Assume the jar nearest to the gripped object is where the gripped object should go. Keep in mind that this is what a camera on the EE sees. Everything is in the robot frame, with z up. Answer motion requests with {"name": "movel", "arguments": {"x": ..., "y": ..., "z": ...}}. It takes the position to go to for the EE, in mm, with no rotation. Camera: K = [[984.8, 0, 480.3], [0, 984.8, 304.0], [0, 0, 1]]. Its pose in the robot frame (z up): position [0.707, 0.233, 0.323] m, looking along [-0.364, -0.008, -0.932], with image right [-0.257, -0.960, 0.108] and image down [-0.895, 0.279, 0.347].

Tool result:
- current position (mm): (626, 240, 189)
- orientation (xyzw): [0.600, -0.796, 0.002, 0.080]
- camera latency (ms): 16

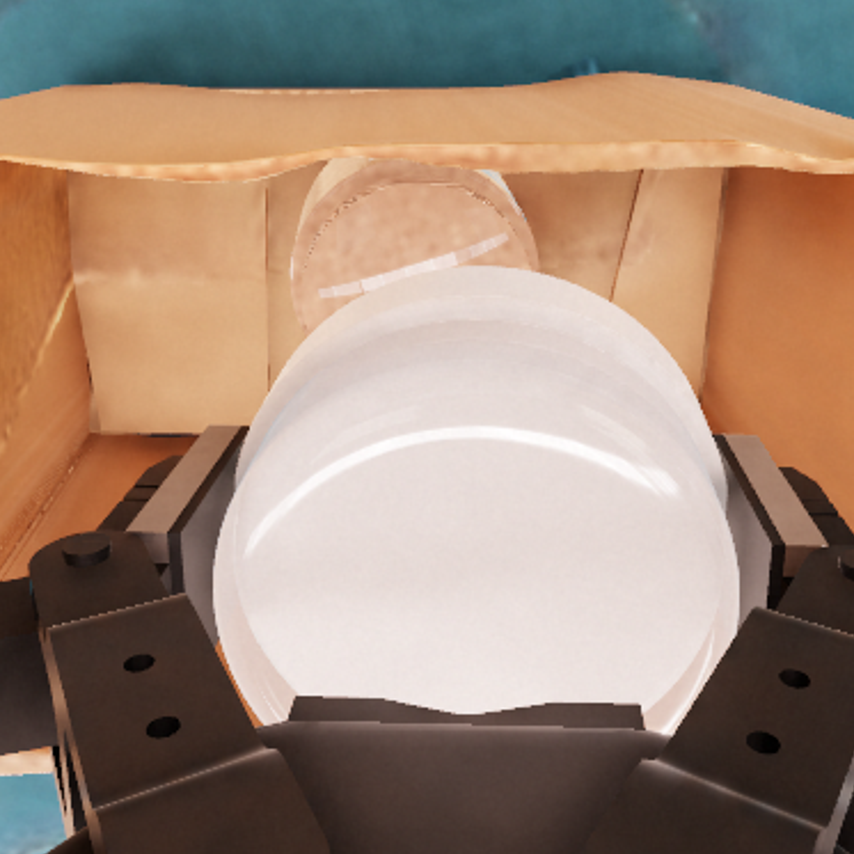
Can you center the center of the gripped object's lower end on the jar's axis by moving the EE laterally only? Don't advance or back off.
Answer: {"name": "movel", "arguments": {"x": 618, "y": 247, "z": 189}}
